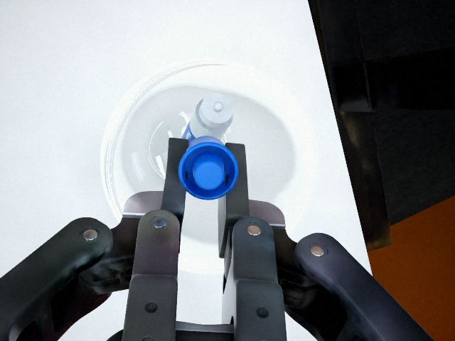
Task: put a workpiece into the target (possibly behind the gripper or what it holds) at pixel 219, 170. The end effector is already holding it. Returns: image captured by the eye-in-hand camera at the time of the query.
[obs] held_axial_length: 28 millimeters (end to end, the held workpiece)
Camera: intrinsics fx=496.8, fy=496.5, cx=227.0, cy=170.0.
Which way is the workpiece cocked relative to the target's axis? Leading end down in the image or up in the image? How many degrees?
Up, 7 deg
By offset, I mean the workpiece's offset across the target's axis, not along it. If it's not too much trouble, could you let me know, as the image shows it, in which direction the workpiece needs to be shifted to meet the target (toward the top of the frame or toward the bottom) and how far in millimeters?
Toward the bottom of the frame, 5.4 mm
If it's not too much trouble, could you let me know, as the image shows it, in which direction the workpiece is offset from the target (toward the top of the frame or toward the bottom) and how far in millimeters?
Toward the top of the frame, 5.4 mm
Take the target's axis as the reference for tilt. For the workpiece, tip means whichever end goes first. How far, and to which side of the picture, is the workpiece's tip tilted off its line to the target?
9° to the right
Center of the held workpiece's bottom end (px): (206, 156)
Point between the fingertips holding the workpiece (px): (204, 162)
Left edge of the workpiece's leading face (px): (184, 156)
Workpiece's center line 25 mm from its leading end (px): (208, 173)
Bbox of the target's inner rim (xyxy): [114, 64, 315, 270]
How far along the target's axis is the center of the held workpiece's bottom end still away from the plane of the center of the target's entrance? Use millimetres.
Can't tell exactly from nearly end-on: roughly 0 to 14 mm. A look from the side would help.
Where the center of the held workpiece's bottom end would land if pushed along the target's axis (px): (204, 156)
